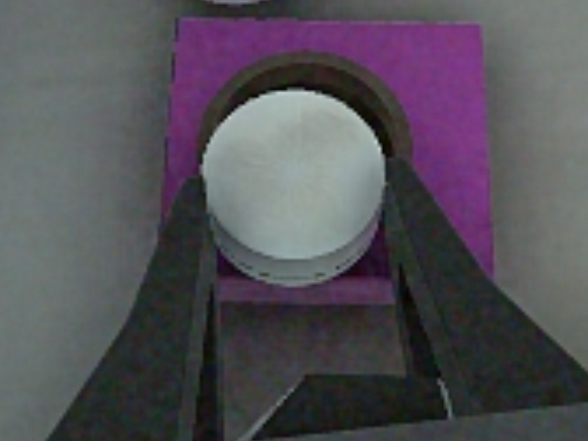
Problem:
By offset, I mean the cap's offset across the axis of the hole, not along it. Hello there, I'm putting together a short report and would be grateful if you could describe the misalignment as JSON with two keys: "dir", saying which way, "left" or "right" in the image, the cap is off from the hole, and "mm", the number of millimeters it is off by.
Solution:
{"dir": "left", "mm": 2}
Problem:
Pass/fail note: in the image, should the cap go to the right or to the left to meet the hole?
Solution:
To the right
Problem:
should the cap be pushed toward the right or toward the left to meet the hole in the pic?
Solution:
toward the right
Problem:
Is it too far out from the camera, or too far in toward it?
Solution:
Too far in toward the camera, 11 mm.
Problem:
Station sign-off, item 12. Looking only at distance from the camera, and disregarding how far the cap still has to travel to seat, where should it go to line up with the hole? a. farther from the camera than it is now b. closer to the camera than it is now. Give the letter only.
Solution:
a
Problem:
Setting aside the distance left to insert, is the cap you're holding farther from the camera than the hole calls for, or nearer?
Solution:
Nearer
